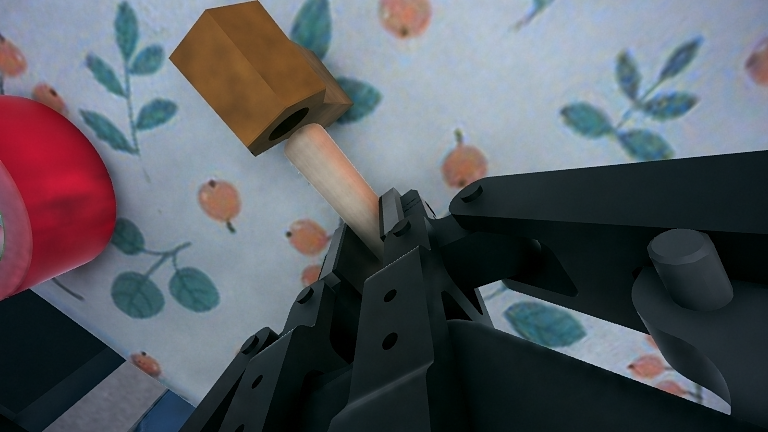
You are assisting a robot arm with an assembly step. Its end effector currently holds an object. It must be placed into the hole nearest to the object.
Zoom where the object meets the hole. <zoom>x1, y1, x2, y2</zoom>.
<zoom>230, 70, 400, 240</zoom>
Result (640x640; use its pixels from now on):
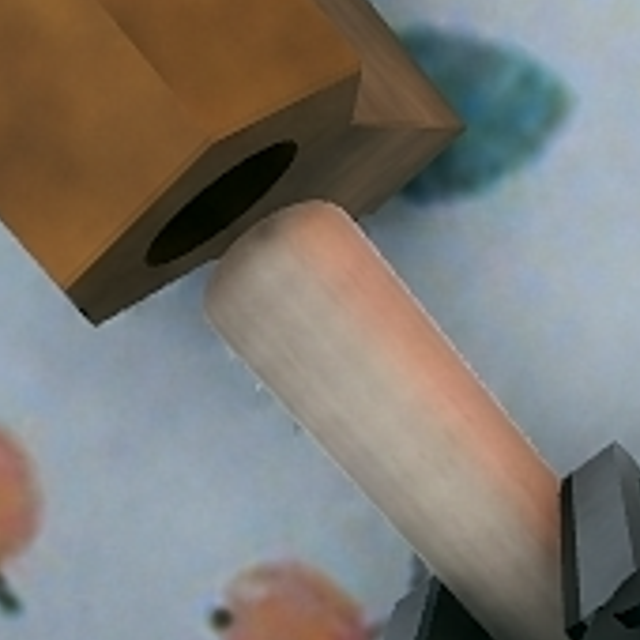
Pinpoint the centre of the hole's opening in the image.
(222, 204)
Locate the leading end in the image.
(246, 233)
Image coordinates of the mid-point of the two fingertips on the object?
(570, 618)
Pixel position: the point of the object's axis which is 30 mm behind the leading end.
(463, 485)
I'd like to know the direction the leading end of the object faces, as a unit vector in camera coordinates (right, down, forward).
[-0.61, -0.73, -0.30]
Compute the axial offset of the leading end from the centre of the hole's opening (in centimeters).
0.28 cm
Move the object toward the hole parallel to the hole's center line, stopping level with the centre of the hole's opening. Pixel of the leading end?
(225, 207)
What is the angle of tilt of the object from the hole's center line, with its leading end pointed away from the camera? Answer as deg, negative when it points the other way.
-7.4
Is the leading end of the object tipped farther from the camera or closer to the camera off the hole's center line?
Closer
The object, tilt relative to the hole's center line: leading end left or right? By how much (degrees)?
Left, 0.8°
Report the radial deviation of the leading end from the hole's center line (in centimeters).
0.17 cm
